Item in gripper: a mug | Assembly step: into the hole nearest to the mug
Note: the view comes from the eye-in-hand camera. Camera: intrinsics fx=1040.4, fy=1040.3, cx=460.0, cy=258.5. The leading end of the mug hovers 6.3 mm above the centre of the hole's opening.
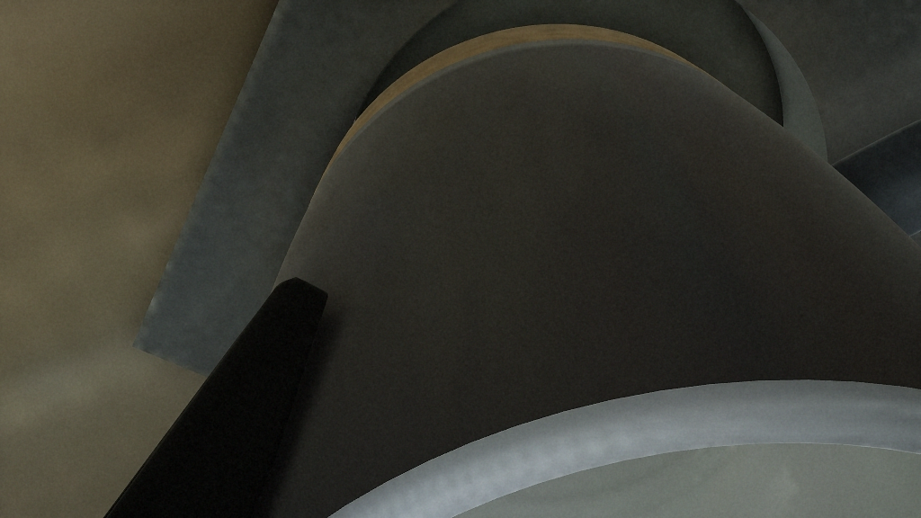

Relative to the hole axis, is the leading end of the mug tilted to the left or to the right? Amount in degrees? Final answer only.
Left, 1 deg
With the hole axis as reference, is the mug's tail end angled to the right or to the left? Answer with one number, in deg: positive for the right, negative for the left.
1
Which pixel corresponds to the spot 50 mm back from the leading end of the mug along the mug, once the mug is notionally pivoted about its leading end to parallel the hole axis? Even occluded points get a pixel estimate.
[573, 448]
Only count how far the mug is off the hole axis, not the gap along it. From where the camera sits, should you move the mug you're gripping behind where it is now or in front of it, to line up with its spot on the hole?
In front
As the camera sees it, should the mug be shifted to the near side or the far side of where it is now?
the near side
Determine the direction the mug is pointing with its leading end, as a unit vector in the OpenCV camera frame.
[-0.02, -0.42, 0.91]
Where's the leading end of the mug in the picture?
[543, 258]
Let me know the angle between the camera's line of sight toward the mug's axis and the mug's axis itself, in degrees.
26 deg
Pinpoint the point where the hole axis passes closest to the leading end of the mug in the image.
[585, 228]
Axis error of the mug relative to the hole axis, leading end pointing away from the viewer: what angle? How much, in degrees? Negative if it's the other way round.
0
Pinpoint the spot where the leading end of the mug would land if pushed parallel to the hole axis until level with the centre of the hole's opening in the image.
[540, 241]
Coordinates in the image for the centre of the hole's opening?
[581, 212]
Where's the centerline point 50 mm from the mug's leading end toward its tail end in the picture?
[582, 444]
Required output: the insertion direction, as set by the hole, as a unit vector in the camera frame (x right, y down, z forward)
[0.00, -0.43, 0.90]
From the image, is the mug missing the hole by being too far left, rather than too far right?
Yes
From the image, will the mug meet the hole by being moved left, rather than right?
No
